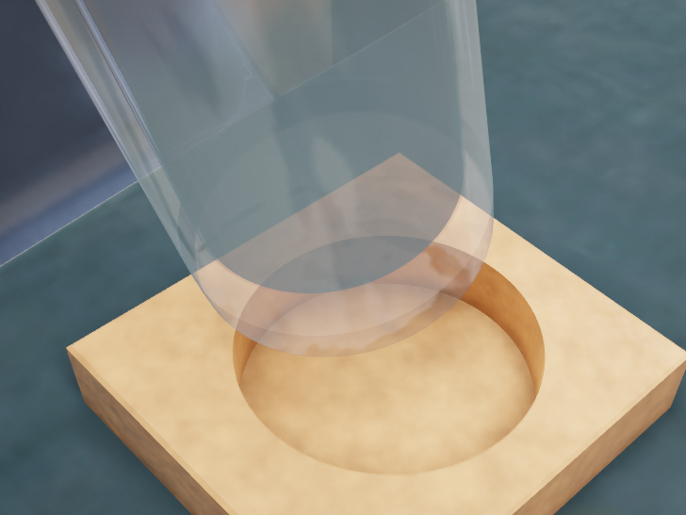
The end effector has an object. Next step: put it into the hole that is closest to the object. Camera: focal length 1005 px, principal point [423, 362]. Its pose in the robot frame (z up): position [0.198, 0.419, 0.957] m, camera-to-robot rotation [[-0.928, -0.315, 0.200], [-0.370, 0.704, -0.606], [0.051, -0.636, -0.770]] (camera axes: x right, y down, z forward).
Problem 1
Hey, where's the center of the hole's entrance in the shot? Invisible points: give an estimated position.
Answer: [390, 343]

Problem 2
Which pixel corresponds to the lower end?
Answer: [342, 226]

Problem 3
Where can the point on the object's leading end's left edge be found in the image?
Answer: [195, 239]

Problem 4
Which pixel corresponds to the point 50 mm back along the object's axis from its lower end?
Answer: [288, 55]

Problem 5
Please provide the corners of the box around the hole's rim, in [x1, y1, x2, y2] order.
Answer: [233, 236, 545, 474]

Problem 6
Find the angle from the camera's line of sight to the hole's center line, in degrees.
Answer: 41 degrees

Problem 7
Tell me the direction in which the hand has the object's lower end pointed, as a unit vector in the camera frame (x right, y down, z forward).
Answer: [0.12, 0.49, 0.87]

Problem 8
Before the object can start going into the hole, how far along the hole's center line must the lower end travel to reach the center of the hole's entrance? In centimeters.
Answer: 1.88 cm

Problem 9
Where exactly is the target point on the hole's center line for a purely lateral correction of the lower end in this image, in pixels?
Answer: [392, 284]

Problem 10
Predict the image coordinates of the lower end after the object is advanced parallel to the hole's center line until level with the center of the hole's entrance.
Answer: [343, 286]

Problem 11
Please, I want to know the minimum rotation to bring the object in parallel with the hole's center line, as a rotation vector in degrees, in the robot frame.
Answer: [13, -5, 0]

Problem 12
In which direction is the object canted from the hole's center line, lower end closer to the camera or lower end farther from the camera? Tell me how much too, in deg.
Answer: Farther, 10 degrees

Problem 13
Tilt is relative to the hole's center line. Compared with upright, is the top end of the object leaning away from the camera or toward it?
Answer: toward

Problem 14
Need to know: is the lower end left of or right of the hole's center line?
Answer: Left

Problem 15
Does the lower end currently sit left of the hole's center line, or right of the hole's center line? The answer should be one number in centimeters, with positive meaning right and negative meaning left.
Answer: -1.08

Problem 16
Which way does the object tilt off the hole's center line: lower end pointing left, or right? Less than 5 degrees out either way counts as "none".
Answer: Right

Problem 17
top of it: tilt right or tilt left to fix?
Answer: right

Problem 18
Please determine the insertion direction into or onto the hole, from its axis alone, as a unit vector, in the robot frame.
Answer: [0.00, 0.00, -1.00]

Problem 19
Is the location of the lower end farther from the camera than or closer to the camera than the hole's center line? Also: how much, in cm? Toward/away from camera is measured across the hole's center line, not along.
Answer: Farther, 1.73 cm

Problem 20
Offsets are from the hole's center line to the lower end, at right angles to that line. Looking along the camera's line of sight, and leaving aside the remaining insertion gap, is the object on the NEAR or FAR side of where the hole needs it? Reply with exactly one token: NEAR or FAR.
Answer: FAR

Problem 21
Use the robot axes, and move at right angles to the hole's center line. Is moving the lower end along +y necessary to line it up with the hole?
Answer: Yes
